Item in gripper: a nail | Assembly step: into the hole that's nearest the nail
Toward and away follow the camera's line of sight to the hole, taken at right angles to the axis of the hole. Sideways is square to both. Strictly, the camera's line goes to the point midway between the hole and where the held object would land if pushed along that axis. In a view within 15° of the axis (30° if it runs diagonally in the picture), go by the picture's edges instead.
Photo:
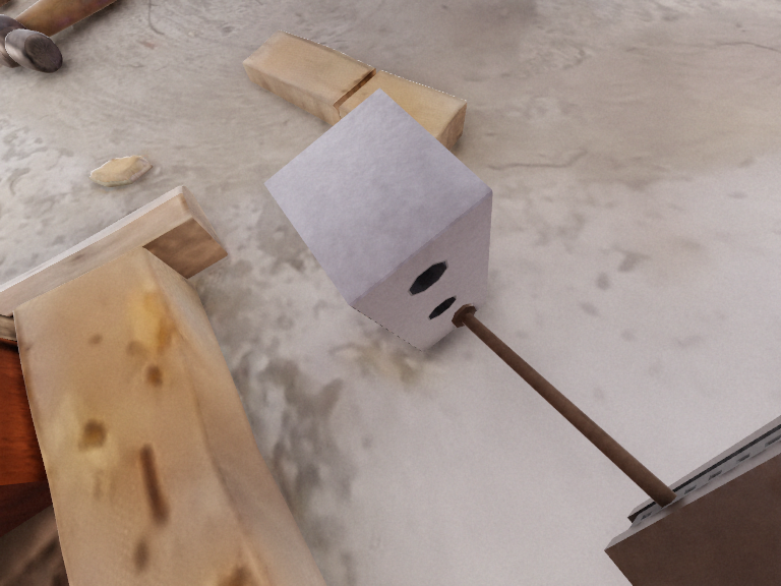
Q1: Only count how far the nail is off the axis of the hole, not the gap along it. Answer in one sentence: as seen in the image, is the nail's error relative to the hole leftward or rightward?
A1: Its error is rightward.

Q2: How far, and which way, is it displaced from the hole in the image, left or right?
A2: 1 mm right

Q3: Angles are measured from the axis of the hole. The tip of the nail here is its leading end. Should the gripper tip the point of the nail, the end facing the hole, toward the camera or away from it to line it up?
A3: Toward the camera

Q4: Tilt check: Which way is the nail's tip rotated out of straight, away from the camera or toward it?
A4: The tip is rotated 17° away from the camera.

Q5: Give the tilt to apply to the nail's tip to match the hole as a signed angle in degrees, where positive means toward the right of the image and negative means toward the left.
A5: +6°

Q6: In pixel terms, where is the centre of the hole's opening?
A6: (428, 278)

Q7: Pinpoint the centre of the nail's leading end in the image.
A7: (462, 314)

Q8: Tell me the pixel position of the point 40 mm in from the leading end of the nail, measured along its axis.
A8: (635, 470)

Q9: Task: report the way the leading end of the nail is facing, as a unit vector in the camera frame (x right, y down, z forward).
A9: [-0.53, -0.56, 0.63]

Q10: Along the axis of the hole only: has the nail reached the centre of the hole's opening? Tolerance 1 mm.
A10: No

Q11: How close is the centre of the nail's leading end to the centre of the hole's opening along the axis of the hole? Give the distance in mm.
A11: 12 mm

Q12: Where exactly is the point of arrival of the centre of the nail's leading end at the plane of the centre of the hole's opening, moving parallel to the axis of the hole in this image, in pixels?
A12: (430, 277)

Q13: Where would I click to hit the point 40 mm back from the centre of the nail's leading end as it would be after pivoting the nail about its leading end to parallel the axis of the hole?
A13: (601, 476)

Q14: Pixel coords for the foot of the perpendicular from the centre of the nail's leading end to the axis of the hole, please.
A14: (460, 316)
